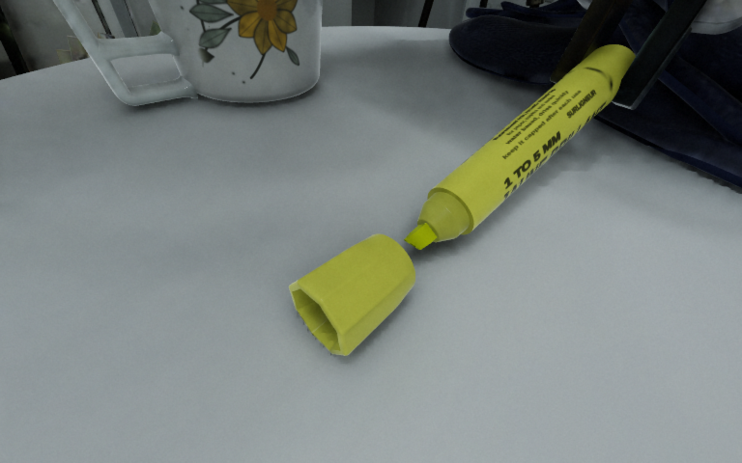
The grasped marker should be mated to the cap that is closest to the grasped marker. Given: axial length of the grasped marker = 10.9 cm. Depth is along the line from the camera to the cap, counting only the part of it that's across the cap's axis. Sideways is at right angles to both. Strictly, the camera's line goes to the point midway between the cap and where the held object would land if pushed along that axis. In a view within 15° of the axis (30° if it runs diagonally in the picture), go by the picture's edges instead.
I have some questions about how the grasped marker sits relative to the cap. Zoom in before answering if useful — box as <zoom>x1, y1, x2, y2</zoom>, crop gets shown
<zoom>370, 160, 510, 300</zoom>
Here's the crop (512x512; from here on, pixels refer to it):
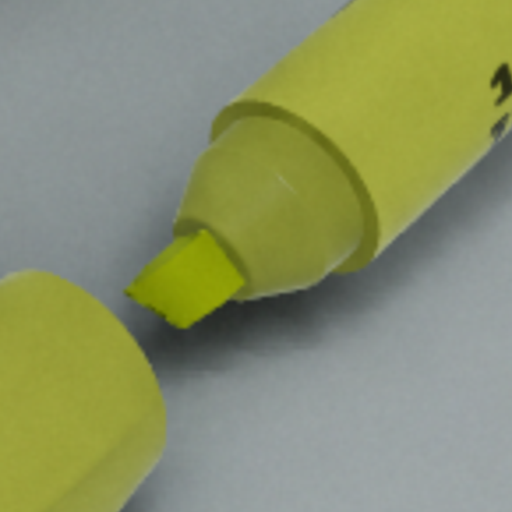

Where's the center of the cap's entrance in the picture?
[75, 373]

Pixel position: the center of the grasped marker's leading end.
[140, 312]

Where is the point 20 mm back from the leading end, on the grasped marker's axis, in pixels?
[320, 153]

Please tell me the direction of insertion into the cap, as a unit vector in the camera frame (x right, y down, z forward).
[-0.70, 0.46, -0.55]

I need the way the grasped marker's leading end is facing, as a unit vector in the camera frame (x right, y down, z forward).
[-0.73, 0.60, -0.33]

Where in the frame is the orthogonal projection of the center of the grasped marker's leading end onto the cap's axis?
[142, 321]

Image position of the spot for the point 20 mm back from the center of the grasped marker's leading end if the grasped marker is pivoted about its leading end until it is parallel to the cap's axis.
[297, 192]

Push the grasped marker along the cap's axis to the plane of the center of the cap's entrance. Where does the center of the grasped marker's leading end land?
[73, 364]

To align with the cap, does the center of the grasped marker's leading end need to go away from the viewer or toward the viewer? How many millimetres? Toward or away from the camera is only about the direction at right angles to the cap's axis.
0 mm

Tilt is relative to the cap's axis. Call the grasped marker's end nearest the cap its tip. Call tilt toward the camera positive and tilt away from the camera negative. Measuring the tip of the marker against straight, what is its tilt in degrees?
-14°

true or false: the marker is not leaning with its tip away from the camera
false

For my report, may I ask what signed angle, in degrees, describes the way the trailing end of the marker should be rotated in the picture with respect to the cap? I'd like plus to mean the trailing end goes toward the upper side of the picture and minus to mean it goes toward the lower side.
-4°

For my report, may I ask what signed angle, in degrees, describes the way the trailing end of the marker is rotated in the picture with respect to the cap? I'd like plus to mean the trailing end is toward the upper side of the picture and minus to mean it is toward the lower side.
+4°

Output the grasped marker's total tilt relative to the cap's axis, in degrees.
15

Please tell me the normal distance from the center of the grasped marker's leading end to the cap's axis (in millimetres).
1
